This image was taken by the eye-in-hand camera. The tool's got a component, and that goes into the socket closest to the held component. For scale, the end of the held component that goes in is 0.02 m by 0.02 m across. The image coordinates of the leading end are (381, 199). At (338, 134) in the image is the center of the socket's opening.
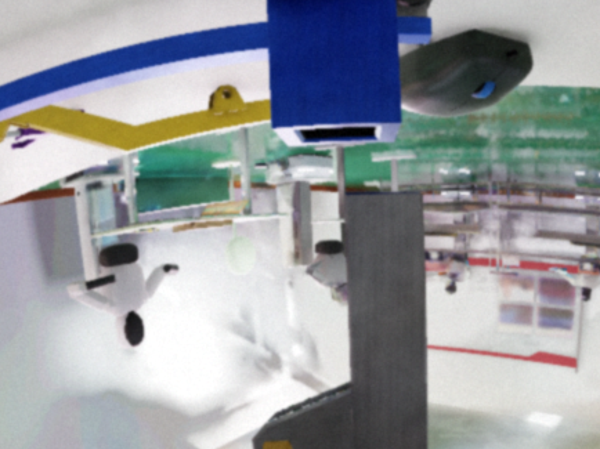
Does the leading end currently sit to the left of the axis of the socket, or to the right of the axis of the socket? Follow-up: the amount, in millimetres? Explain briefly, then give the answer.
Leading end at (381, 199), socket at (338, 134)
Gap along the axis ≈ 19.4 mm
Pushed straight in, it lands at (379, 131)
Its miss has a component of 40.7 px to the right
Scale that way ≈ 3.74 px/mm
Offset = 40.7 / 3.74 = 10.9 mm
Final answer: 10.9 mm right
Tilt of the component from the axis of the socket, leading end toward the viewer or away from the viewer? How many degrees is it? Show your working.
Leading end at (381, 199)
50 mm back along its center line: (387, 378)
If it were straight, that would be at (385, 373)
The difference has a component of 6.8 px toward the viewer
At about 0.91 px/mm, that's 6.8 / 0.91 = 7.5 mm
Its back end leans asin(7.5 / 50) = 9° that way, so its leading end points away from the viewer
Final answer: 9° away
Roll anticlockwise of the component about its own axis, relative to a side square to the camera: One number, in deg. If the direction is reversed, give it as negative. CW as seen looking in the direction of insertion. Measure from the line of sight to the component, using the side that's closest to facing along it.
-3
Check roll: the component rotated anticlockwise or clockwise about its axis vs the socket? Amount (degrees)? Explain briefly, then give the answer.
Across its leading end, its midline runs from (344, 200) to (418, 199)
Matched to the socket, that would run from (344, 200) to (418, 198)
So it's rolled about 1° clockwise
Final answer: 1° clockwise
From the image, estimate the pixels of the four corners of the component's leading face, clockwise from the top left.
(343, 192), (423, 191), (415, 206), (345, 207)
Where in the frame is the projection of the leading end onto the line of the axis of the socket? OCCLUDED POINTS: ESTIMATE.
(341, 200)
